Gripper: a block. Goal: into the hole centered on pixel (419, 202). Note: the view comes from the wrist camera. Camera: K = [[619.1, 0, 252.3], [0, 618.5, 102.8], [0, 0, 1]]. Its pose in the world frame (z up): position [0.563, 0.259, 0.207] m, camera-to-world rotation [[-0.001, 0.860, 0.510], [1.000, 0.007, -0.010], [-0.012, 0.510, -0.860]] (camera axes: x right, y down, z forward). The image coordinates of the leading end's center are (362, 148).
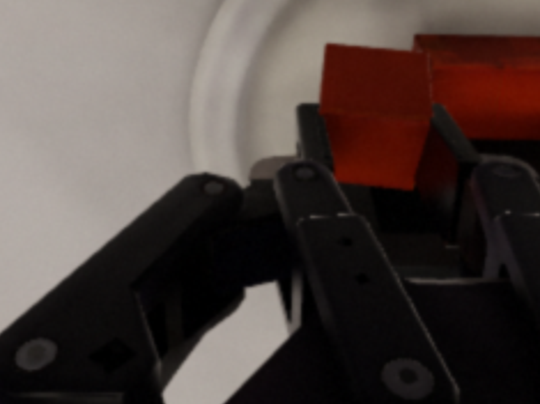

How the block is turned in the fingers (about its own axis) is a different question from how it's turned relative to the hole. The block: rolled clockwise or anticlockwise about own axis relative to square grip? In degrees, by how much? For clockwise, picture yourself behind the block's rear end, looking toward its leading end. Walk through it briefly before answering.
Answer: Across its leading end, its midline runs from (314, 143) to (411, 153)
Square in the fingers, that would run from (314, 148) to (410, 148)
So it's rolled about 7° clockwise
So: 7° clockwise
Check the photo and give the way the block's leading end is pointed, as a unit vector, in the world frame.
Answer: [0.96, -0.01, -0.27]
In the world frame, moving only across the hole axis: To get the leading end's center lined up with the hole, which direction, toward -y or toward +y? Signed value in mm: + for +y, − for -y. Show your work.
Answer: Move to the right ≈ 19.5 mm, along [0.00, 0.97, 0.26]
Move further from the camera ≈ 8.4 mm, along [0.00, 0.26, -0.97]
y: 19.5 × 0.97 + 8.4 × 0.26 = 21.1 mm
So: 21.1
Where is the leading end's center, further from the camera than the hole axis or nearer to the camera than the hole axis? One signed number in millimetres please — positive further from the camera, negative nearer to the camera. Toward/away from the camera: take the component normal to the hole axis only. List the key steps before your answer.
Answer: Leading end at (362, 148), hole at (419, 202)
Gap along the axis ≈ 23.2 mm
Pushed straight in, it lands at (355, 208)
Its miss has a component of 16.5 px nearer to the camera
Scale that way ≈ 1.97 px/mm
Offset = 16.5 / 1.97 = 8.4 mm
So: -8.4
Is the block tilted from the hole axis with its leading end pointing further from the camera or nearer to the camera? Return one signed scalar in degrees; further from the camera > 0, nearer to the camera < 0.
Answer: 15
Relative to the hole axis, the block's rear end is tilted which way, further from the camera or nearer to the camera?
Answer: nearer
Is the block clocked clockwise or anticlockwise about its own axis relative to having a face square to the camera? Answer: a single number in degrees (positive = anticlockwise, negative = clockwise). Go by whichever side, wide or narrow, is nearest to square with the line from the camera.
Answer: 8
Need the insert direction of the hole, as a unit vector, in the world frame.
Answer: [1.00, 0.00, 0.00]
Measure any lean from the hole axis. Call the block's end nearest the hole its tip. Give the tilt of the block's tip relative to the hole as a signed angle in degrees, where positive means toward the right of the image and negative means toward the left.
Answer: -4°
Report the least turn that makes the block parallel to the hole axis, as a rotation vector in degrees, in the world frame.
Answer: [0, -15, 0]
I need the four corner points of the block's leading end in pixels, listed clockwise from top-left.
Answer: (317, 110), (409, 119), (413, 191), (311, 180)
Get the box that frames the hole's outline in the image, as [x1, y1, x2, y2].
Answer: [367, 174, 479, 234]
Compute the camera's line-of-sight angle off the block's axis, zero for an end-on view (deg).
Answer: 41
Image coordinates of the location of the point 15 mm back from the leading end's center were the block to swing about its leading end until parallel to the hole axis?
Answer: (367, 105)
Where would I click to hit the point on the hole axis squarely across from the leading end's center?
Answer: (430, 143)
